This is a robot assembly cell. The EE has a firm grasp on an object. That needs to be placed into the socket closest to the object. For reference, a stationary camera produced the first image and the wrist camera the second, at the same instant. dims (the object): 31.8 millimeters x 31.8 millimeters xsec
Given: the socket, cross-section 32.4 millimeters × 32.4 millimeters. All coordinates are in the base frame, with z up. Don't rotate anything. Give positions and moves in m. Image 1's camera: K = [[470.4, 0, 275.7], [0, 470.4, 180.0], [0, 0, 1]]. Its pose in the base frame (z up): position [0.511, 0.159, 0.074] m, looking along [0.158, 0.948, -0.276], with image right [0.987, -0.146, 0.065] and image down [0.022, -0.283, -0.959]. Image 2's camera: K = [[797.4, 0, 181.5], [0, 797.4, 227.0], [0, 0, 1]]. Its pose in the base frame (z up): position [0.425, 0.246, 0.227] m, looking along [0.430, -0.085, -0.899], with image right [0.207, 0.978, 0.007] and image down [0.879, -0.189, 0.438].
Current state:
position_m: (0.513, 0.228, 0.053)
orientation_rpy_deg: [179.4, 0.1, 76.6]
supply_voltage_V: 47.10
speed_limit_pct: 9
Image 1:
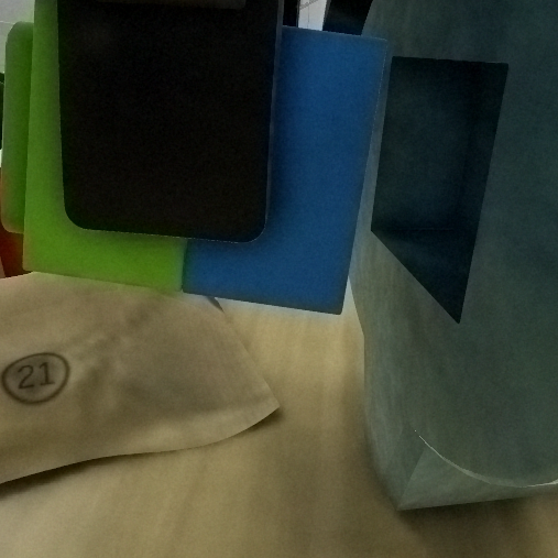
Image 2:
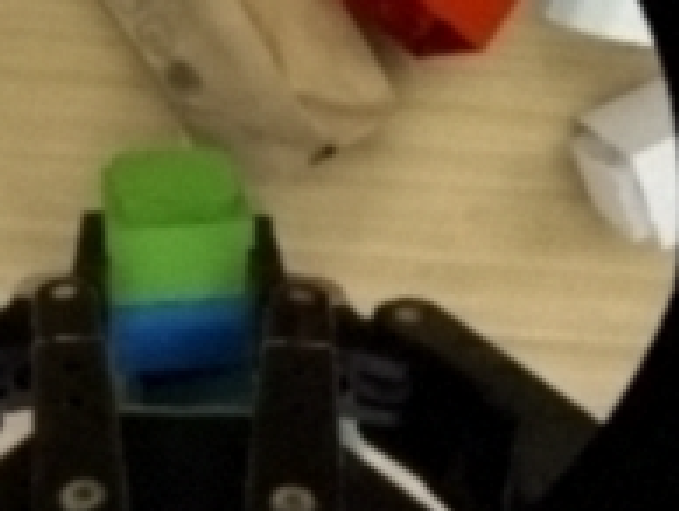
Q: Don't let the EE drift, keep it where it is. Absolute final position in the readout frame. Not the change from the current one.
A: (0.513, 0.228, 0.053)
